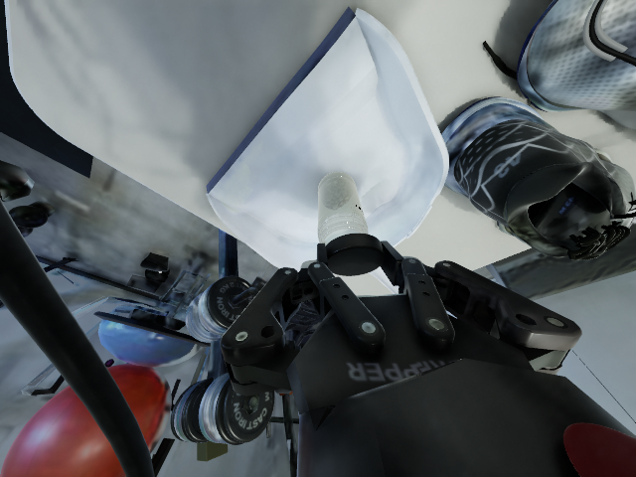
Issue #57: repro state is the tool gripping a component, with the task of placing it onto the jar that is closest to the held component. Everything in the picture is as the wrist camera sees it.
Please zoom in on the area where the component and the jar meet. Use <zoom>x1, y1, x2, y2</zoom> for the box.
<zoom>300, 190, 430, 320</zoom>
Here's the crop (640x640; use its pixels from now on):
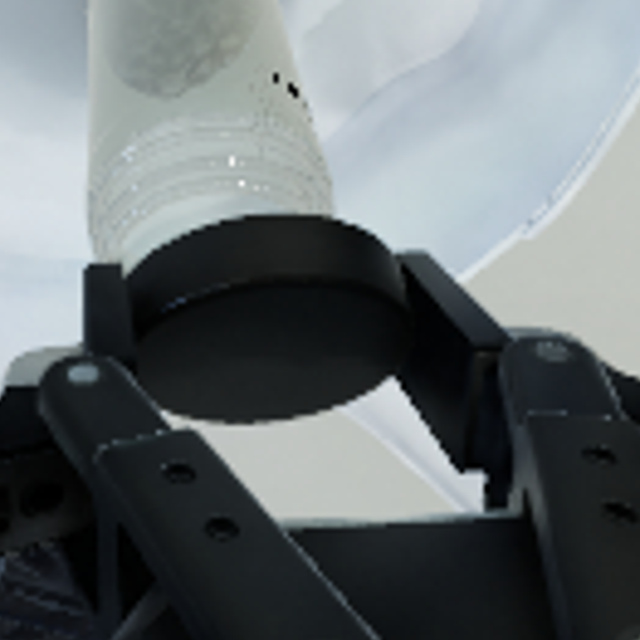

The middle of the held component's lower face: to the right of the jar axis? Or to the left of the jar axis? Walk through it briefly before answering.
Leading end at (255,298), jar at (216,272)
Gap along the axis ≈ 5.5 mm
Pushed straight on, it lands at (252,276)
Its miss has a component of 34.5 px to the right
Scale that way ≈ 5.55 px/mm
Offset = 34.5 / 5.55 = 6.2 mm
Final answer: right

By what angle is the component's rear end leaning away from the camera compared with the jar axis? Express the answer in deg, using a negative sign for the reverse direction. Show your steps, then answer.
Leading end at (255,298)
10 mm back along its center line: (264,347)
If it were straight, that would be at (263,341)
The difference has a component of 6.8 px further from the camera
At about 3.77 px/mm, that's 6.8 / 3.77 = 1.8 mm
Its rear end leans asin(1.8 / 10) = 10° that way, so its leading end points nearer to the camera
Final answer: +10

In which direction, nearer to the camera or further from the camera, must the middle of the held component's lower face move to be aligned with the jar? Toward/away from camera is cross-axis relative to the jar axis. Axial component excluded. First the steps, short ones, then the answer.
Leading end at (255,298), jar at (216,272)
Gap along the axis ≈ 5.5 mm
Pushed straight on, it lands at (252,276)
Its miss has a component of 8.6 px further from the camera
Scale that way ≈ 3.83 px/mm
Offset = 8.6 / 3.83 = 2.2 mm
Final answer: nearer

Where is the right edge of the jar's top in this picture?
(337,255)

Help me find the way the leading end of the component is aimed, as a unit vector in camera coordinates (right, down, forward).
[-0.03, -0.80, 0.60]

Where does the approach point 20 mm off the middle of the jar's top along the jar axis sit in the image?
(228,358)

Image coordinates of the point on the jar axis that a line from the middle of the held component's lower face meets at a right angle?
(219,294)

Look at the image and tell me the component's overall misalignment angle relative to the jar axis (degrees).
10°
